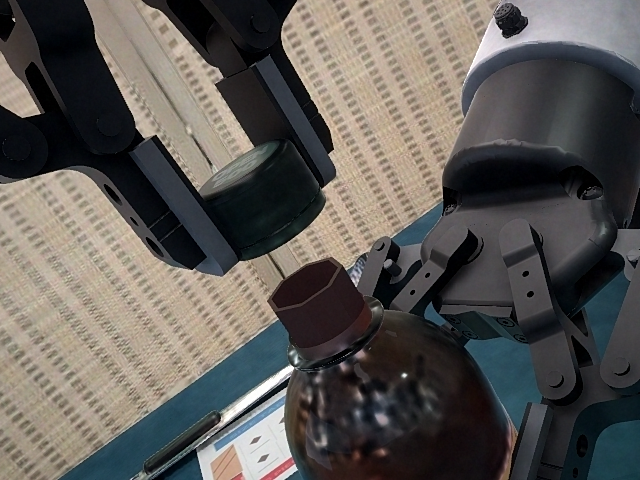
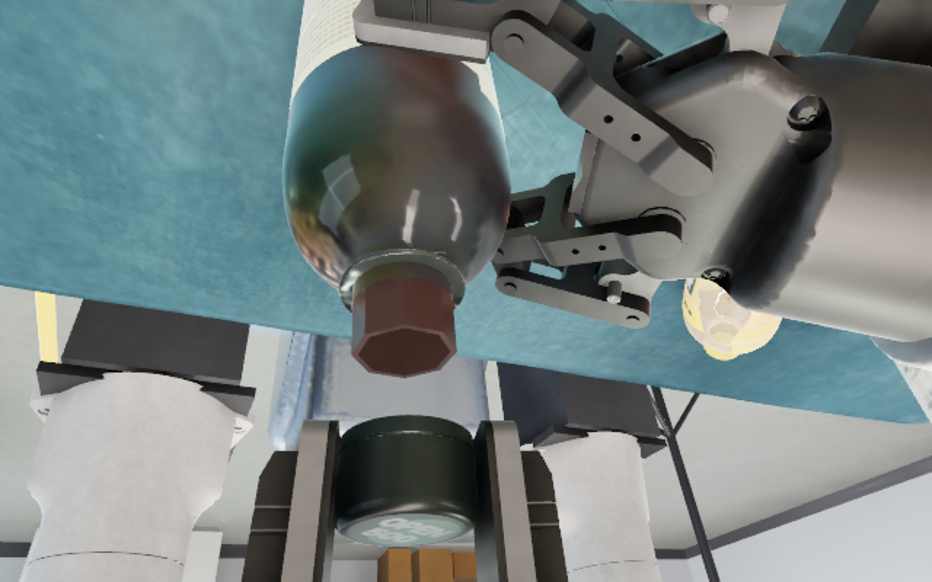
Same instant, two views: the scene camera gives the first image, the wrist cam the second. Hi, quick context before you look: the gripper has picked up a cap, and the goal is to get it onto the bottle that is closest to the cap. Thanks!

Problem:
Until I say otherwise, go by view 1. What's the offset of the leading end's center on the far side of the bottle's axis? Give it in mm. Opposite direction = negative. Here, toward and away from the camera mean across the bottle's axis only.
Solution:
-4.6
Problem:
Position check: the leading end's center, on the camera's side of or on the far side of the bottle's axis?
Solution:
Camera's side
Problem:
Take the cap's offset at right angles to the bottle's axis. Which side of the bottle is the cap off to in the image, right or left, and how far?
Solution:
Right, 2.6 mm
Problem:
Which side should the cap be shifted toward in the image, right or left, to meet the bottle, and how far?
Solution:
Left, 2.6 mm
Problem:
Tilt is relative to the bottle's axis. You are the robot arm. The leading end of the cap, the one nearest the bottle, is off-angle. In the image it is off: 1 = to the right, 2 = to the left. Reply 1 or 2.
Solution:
1
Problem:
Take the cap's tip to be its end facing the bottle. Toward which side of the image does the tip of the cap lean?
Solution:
Right
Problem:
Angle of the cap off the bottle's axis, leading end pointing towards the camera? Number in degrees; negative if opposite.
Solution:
-0.2
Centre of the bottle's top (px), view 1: (304, 283)
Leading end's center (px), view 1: (278, 226)
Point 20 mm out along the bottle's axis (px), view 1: (267, 226)
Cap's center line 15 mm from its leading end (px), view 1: (247, 180)
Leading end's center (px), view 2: (406, 442)
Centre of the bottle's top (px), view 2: (404, 353)
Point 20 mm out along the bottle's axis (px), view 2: (406, 434)
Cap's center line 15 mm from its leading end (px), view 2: (406, 511)
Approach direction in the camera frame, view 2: [-0.08, -0.80, 0.59]
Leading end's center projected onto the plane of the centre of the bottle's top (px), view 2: (405, 364)
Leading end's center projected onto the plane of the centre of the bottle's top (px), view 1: (315, 284)
